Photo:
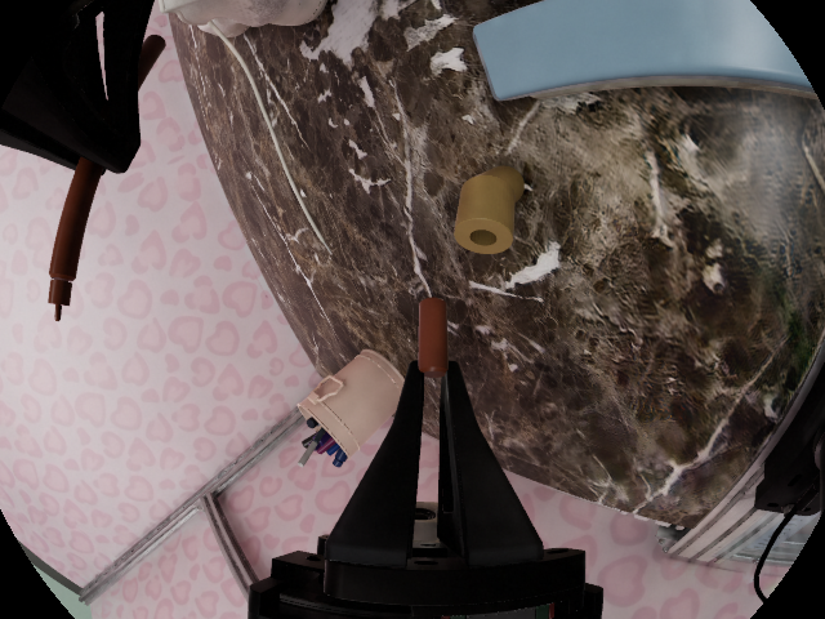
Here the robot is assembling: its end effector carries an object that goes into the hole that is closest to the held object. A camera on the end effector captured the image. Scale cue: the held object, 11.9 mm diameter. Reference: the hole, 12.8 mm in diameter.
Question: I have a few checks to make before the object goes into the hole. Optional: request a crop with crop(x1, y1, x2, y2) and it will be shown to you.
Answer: crop(330, 150, 560, 380)
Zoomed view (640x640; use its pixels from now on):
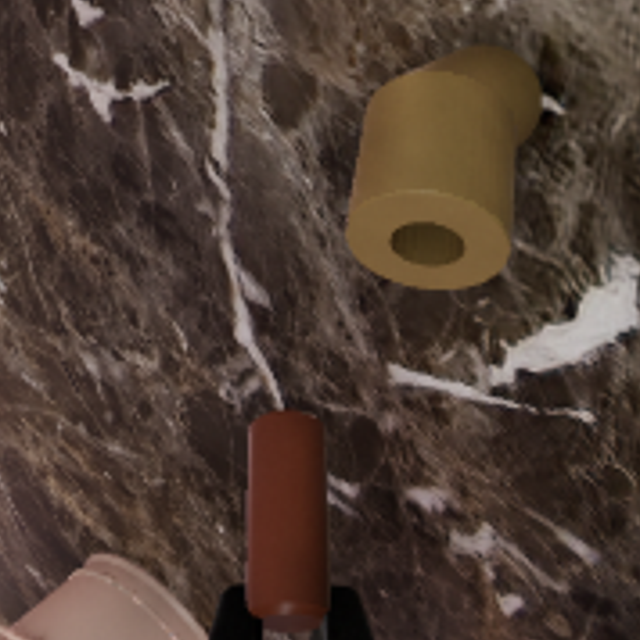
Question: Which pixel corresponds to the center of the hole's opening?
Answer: [427, 245]
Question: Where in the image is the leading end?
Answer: [287, 424]
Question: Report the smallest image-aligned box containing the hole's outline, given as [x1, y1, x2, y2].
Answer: [389, 222, 465, 266]
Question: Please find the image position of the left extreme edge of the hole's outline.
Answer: [389, 238]
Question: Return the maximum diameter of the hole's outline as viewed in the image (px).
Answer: 76
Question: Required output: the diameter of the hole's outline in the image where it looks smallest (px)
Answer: 43
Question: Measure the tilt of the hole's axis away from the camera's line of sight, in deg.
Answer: 55
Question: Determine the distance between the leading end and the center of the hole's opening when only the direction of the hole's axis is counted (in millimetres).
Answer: 35
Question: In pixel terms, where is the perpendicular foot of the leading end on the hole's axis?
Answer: [402, 435]
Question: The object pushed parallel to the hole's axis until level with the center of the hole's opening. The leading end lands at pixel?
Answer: [323, 240]
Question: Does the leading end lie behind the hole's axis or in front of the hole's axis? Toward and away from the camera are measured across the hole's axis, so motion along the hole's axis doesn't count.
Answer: behind
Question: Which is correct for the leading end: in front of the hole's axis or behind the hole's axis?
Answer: behind
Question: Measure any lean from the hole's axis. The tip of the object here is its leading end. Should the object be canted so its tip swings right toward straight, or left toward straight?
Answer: Right
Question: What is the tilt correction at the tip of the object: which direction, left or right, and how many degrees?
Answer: Right, 11°
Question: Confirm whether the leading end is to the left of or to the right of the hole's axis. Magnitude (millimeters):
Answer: 18 mm left
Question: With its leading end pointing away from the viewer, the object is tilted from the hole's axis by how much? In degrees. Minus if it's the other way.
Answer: +7
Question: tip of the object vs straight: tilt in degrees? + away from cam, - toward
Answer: +7°
